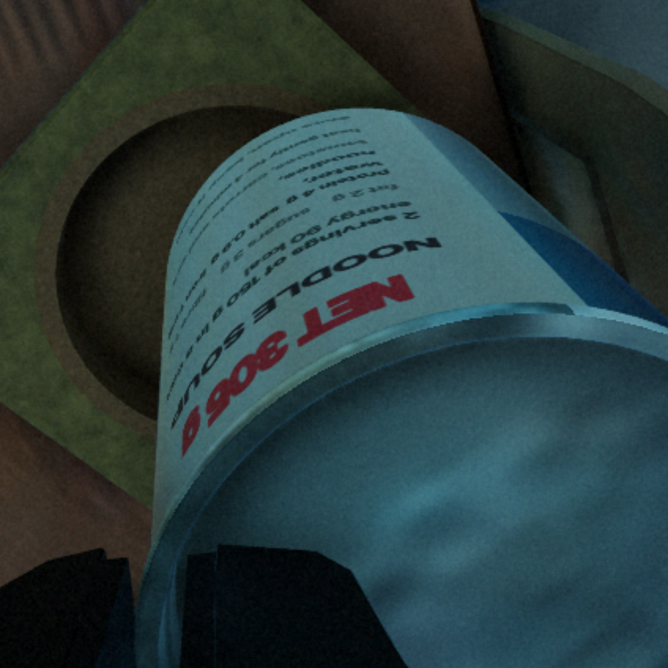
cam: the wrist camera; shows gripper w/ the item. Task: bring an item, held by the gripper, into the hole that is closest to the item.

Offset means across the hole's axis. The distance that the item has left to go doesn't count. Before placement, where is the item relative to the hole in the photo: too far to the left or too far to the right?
It's too far to the right.

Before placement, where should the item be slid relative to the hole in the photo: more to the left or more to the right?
It should be slid more to the left.
